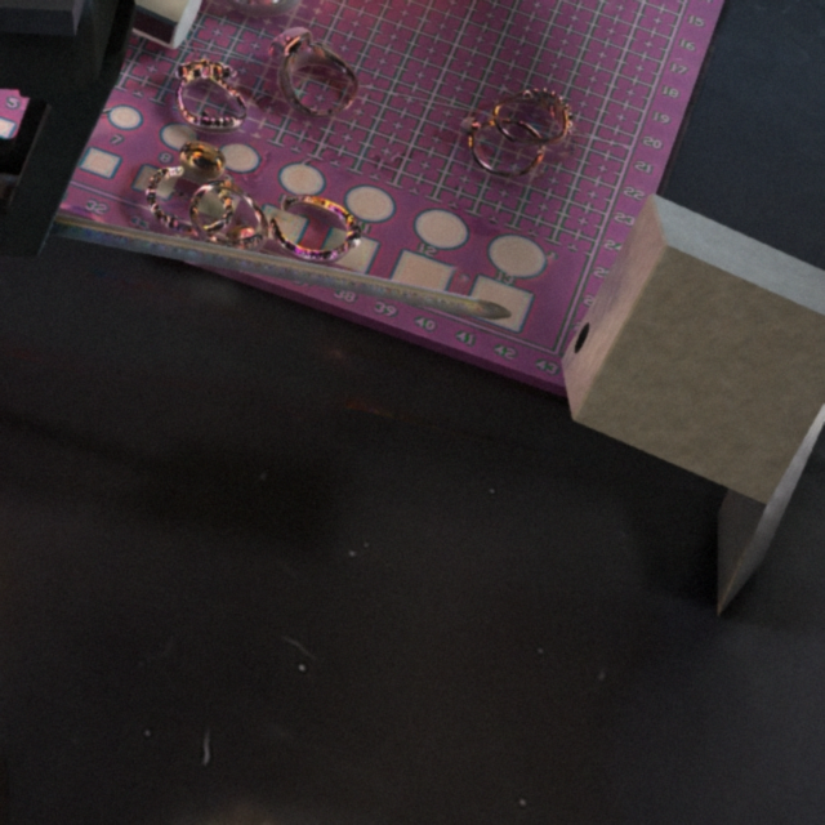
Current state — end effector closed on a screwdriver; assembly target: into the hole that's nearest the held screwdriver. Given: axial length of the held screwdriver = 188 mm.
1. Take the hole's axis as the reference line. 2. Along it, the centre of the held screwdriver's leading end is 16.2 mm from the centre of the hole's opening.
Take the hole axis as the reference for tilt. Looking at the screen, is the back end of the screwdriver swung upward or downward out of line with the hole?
downward

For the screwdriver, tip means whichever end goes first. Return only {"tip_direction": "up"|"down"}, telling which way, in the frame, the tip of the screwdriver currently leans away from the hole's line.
{"tip_direction": "up"}

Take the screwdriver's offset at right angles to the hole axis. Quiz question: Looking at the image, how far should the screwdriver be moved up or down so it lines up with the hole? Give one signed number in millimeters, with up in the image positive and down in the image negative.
+1.6 mm

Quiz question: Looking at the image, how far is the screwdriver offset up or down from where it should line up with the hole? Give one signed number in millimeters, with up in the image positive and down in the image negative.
-1.6 mm

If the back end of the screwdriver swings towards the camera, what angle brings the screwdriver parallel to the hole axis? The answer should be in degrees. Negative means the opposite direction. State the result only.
15
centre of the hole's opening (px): x=582, y=337
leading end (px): x=511, y=315
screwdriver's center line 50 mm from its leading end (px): x=284, y=265
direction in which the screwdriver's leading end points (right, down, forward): [0.97, 0.22, -0.07]
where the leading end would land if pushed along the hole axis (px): x=579, y=344
